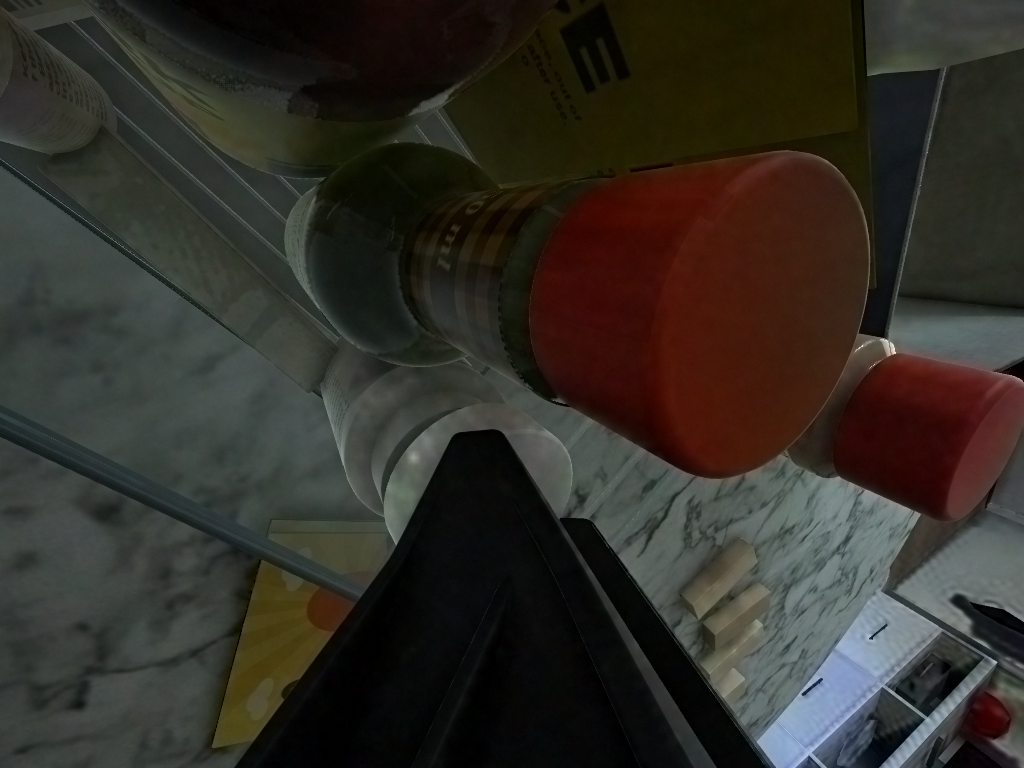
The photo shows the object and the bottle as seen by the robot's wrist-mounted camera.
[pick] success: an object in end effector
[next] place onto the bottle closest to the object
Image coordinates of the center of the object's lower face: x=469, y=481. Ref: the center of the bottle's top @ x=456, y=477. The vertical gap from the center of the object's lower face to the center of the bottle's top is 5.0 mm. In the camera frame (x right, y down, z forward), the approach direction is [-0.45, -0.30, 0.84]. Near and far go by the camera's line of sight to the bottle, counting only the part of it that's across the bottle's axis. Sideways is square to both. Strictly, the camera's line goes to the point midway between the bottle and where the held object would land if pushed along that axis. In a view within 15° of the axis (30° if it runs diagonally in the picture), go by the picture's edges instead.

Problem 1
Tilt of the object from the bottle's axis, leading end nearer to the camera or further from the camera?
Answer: nearer

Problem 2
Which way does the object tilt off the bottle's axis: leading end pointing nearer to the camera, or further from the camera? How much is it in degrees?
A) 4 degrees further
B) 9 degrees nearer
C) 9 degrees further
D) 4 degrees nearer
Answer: B

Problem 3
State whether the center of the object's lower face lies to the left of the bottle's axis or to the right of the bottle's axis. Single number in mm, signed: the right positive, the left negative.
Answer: 2

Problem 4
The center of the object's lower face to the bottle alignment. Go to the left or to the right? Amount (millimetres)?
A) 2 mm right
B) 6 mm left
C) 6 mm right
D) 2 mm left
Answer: D

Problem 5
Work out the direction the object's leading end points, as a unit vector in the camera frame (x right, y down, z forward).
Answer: [-0.53, -0.40, 0.75]

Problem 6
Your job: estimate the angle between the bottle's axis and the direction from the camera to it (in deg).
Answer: 36

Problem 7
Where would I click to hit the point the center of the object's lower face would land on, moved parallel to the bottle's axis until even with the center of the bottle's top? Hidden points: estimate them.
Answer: x=462, y=472
